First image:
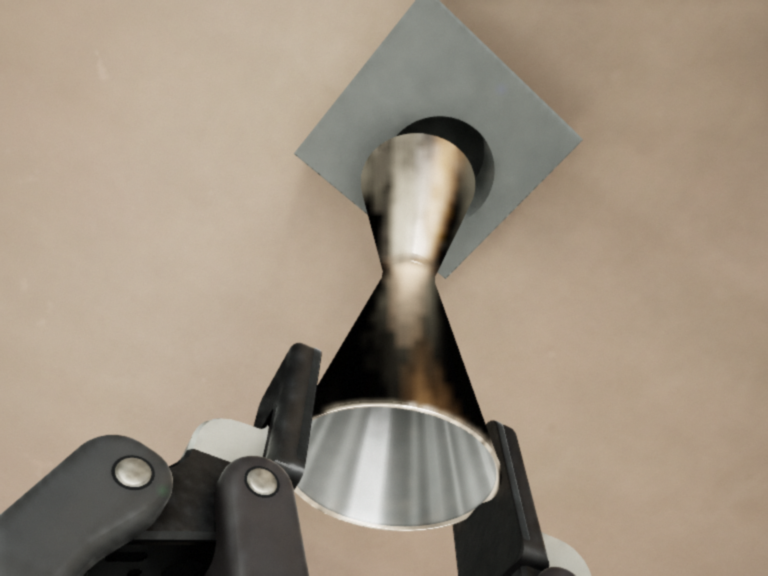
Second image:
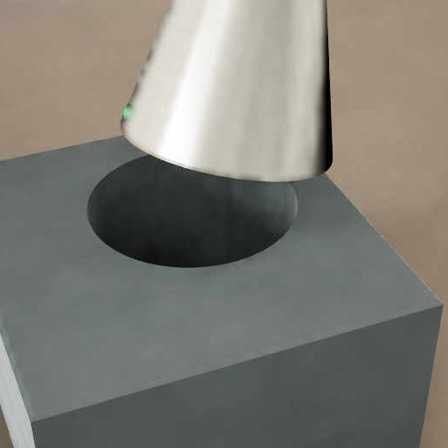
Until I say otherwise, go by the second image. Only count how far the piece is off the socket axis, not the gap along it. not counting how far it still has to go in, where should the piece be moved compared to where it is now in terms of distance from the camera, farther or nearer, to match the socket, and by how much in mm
farther, 3.5 mm
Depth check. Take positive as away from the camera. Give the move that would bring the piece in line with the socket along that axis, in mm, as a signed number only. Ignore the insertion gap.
+3.5
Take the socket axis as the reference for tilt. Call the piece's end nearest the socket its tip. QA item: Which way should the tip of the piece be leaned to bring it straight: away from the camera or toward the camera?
The tip should be leaned 13° away from the camera.
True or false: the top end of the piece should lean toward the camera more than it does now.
True
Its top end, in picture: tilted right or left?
right
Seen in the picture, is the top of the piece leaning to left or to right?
right
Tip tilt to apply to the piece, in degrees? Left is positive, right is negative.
-11°
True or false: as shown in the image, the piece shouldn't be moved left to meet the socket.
False
